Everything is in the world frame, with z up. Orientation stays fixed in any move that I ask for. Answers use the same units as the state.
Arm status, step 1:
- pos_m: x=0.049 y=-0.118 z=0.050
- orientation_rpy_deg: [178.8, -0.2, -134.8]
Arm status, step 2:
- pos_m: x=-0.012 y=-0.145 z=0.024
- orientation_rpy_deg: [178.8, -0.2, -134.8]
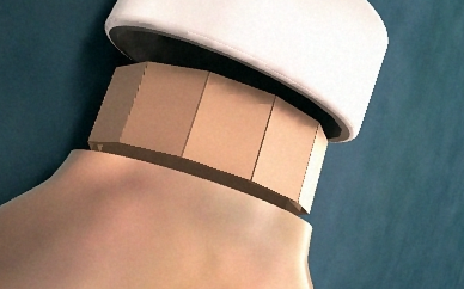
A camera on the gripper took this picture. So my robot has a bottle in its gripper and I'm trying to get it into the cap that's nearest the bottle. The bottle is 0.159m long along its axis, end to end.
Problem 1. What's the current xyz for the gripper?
x=-0.012 y=-0.145 z=0.024
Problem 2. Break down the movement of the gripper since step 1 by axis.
x=-0.061 y=-0.027 z=-0.026
